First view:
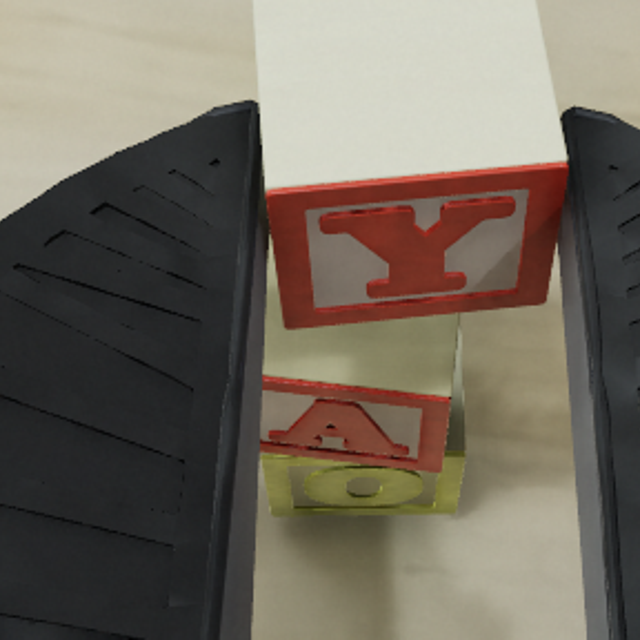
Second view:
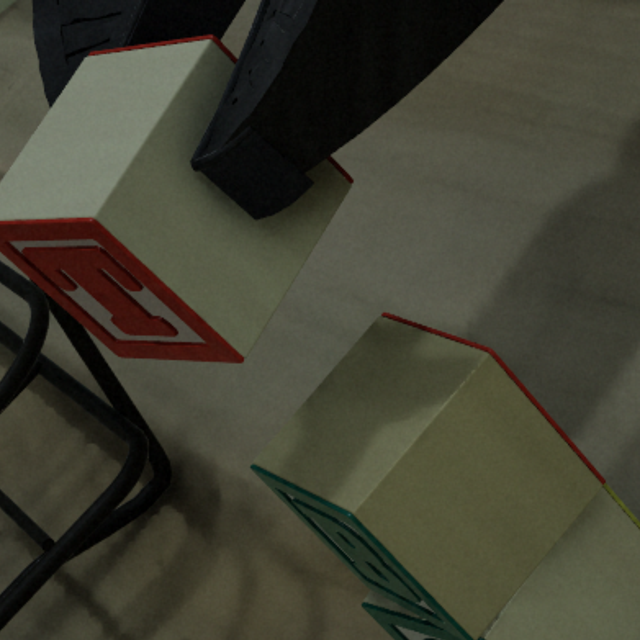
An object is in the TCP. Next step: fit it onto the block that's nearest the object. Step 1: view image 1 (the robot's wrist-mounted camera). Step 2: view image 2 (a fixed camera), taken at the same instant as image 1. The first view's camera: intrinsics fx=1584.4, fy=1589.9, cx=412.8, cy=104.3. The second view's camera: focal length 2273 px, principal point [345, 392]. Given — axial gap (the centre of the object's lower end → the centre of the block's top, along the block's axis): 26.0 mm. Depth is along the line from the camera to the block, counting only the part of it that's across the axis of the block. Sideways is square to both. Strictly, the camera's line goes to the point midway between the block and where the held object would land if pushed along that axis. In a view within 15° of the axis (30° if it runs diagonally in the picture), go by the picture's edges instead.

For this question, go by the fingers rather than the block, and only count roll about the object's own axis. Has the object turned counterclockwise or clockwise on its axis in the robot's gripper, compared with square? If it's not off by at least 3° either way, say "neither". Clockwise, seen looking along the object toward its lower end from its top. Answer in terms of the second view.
Counterclockwise
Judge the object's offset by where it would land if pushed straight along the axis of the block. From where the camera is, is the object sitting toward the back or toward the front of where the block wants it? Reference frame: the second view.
back
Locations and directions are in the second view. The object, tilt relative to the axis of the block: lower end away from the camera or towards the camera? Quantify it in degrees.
2° away
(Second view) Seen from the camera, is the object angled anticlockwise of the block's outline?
Yes
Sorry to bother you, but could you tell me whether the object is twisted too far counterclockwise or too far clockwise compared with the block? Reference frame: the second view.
Counterclockwise
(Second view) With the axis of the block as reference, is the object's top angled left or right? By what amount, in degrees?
3° left
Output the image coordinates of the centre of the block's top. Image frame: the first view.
[351, 279]
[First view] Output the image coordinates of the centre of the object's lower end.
[401, 200]
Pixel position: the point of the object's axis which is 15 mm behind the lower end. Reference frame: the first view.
[401, 129]
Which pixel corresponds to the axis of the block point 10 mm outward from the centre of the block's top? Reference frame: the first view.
[350, 246]
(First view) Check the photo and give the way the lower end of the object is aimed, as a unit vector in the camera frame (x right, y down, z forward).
[-0.01, 0.56, 0.83]
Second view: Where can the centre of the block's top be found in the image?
[366, 408]
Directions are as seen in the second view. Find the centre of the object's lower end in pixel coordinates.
[235, 271]
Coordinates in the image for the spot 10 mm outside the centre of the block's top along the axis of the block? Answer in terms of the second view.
[323, 362]
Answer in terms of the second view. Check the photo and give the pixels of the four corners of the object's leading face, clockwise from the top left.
[226, 188], [356, 181], [244, 364], [118, 358]
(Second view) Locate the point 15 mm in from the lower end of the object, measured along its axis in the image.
[161, 201]
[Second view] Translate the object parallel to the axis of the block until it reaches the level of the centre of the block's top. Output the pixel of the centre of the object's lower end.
[348, 394]
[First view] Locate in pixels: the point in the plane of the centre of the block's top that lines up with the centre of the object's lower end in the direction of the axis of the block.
[397, 291]
